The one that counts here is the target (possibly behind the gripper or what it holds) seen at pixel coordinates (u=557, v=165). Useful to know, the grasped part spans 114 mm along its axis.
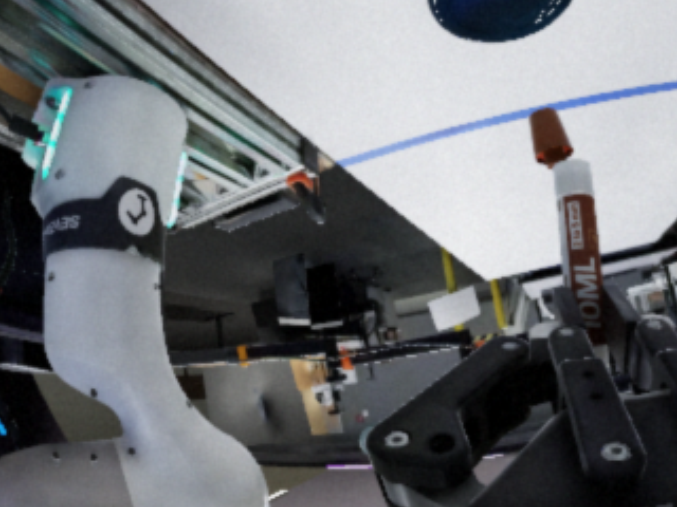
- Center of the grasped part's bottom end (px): (571, 166)
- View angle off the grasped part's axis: 67°
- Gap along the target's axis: 2.3 mm
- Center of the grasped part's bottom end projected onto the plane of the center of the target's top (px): (570, 162)
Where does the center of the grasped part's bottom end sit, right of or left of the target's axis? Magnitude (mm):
Right, 6.3 mm
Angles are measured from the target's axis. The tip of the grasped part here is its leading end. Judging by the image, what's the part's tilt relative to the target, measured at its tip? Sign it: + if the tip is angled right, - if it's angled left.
9°
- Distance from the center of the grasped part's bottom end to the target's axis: 6.3 mm
